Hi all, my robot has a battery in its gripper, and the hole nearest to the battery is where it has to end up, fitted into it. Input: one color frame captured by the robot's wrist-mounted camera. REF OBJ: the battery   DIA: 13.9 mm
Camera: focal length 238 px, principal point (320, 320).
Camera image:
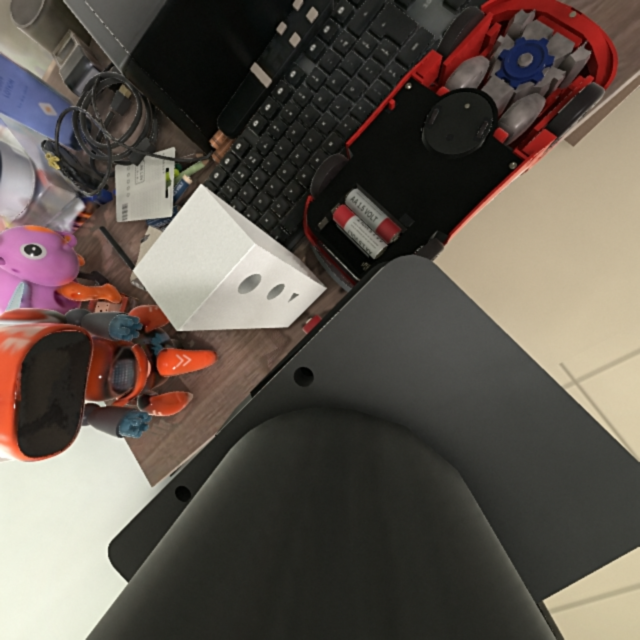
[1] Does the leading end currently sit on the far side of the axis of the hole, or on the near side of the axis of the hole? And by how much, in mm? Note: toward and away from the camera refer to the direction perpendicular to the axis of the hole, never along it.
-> near side, 3.7 mm
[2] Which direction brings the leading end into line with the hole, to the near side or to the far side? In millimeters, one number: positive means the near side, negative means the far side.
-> -3.7
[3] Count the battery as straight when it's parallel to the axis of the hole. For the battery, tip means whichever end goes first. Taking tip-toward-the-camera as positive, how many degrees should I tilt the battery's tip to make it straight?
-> -7 degrees
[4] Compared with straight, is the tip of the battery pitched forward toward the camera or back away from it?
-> The tip is pitched forward toward the camera.
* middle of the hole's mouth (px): (275, 291)
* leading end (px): (308, 320)
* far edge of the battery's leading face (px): (309, 321)
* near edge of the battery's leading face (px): (307, 319)
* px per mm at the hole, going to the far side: 0.6
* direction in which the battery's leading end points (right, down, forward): [-0.69, -0.72, 0.07]
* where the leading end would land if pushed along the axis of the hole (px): (278, 286)
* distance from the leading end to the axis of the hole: 5.3 mm
